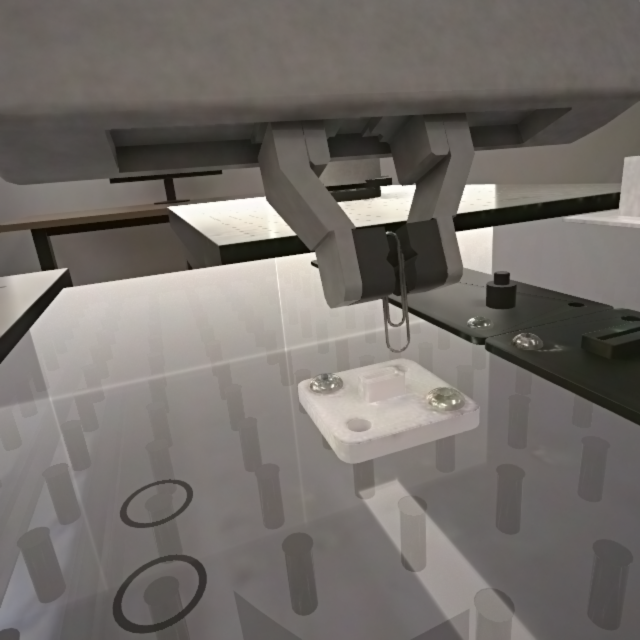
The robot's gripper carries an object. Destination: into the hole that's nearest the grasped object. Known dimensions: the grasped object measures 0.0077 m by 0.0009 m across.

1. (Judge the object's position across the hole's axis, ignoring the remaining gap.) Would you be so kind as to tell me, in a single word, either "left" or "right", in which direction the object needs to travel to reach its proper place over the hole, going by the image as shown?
left
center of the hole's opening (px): (381, 374)

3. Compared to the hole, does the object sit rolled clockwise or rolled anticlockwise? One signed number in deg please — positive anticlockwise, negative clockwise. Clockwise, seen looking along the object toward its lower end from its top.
0
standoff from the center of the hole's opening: 4.0 mm
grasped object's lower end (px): (399, 352)
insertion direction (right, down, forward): [0.08, 0.95, 0.31]

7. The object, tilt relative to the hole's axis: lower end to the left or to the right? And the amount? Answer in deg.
right, 2 degrees

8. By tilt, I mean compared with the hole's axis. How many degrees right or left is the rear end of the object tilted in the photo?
2° left.

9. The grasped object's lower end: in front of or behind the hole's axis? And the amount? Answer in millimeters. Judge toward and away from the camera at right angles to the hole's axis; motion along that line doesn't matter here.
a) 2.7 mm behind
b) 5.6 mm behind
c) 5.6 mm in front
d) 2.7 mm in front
b
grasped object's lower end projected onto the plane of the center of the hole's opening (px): (399, 365)

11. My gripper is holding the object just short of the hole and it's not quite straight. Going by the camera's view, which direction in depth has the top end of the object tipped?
Away from the camera

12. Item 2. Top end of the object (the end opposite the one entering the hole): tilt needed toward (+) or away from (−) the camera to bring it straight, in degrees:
6°
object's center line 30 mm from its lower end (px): (390, 248)
